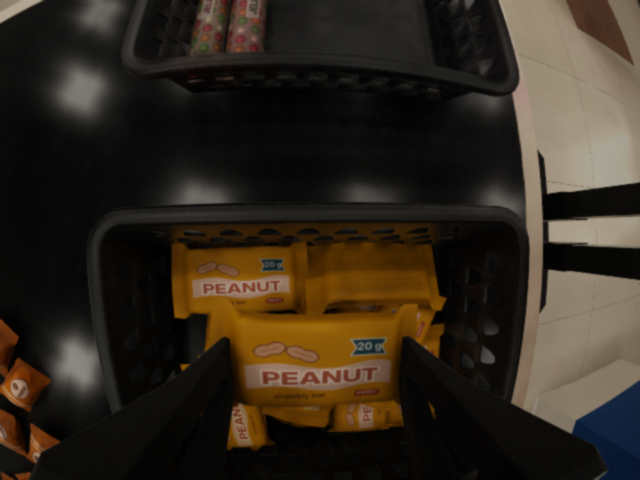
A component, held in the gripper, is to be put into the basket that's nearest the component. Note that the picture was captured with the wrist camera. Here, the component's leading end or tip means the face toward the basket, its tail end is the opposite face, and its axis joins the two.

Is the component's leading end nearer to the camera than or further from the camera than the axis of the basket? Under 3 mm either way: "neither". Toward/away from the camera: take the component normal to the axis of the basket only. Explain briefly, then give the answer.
Leading end at (316, 354), basket at (323, 396)
Gap along the axis ≈ 6.2 mm
Pushed straight in, it lands at (314, 348)
Its miss has a component of 48.7 px nearer to the camera
Scale that way ≈ 2.2 px/mm
Offset = 48.7 / 2.2 = 22.1 mm
Final answer: Nearer
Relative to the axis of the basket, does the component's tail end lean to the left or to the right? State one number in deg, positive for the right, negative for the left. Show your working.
Leading end at (316, 354)
10 mm back along its center line: (317, 366)
If it were straight, that would be at (318, 365)
The difference has a component of 1.1 px to the left
At about 2.97 px/mm, that's 1.1 / 2.97 = 0.4 mm
Its tail end leans asin(0.4 / 10) = 2° that way, so its leading end points to the right
Final answer: -2
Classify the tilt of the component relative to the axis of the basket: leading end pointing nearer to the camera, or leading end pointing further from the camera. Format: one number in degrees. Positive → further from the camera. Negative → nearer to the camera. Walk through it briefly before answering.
If it were straight, the component would be seen about 23° from end-on
It's seen about 25° from end-on
Its tail end leans 25 - 23 = 2° further from the camera, so its leading end points nearer to the camera
Final answer: -2
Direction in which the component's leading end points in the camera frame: [-0.07, -0.07, 0.99]
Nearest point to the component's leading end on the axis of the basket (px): (325, 404)
